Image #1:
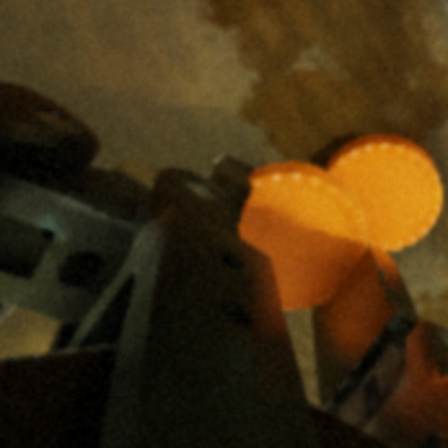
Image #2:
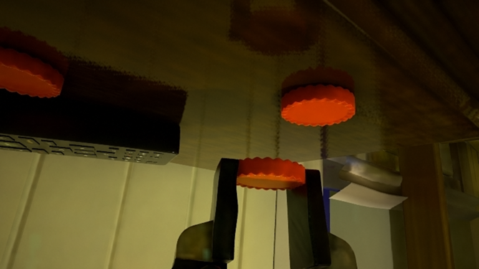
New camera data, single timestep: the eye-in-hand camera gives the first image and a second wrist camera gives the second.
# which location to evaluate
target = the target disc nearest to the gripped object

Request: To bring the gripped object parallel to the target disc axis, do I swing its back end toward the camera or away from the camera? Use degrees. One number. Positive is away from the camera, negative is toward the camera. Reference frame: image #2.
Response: 5
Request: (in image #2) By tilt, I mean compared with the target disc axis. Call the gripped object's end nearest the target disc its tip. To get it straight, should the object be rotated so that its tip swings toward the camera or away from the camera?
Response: Toward the camera
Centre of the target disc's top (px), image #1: (381, 200)
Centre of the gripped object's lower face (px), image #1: (291, 230)
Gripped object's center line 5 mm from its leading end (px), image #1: (290, 241)
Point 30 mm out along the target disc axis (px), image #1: (385, 264)
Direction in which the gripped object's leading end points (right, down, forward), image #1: [-0.06, -0.37, 0.93]
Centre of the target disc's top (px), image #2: (316, 114)
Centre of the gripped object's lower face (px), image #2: (267, 167)
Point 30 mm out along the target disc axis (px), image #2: (317, 182)
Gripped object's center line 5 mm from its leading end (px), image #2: (266, 179)
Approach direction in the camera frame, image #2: [0.08, -0.95, 0.29]
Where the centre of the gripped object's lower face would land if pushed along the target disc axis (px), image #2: (269, 113)
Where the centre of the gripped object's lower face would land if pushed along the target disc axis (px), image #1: (302, 181)
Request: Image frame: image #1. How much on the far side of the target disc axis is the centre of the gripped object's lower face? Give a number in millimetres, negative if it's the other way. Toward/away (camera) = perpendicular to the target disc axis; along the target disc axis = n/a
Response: -4.1
